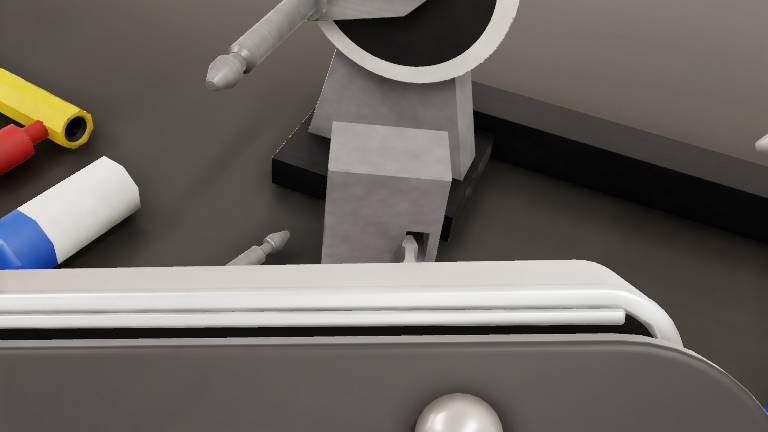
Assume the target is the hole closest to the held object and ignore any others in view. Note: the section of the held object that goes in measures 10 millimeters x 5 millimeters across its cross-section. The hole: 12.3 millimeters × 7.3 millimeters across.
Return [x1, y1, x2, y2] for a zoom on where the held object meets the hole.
[370, 180, 470, 280]
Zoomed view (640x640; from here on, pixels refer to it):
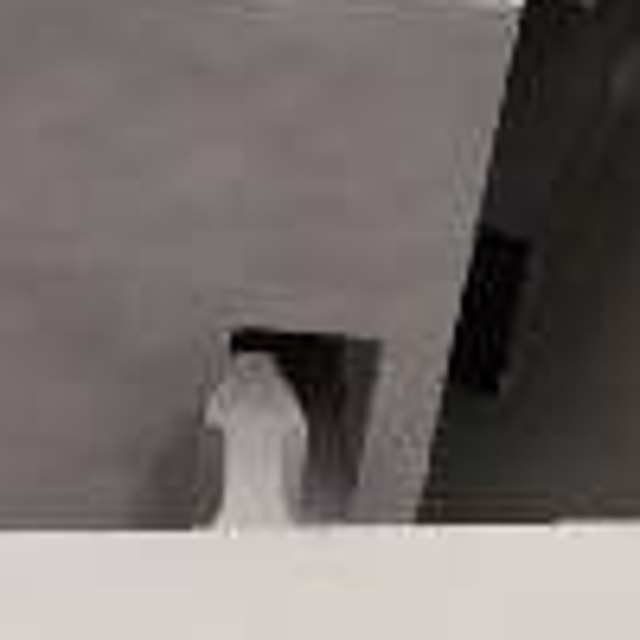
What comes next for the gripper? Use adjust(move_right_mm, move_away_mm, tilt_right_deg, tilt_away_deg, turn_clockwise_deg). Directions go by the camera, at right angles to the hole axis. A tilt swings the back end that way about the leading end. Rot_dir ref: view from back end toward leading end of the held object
adjust(2.1, 2.2, 1, 1, 4)
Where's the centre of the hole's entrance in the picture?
x=292, y=424
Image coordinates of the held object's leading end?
x=248, y=401
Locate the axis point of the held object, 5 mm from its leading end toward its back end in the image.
x=248, y=471
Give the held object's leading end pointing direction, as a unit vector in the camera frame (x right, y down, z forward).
[0.02, -0.65, 0.76]
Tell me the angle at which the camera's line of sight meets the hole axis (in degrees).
44°
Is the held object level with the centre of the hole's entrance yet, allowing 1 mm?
Yes
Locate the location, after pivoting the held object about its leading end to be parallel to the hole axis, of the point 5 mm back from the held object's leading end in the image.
x=249, y=473
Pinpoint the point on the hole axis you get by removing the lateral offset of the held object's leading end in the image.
x=292, y=433
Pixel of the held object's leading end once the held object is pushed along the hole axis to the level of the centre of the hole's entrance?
x=248, y=392
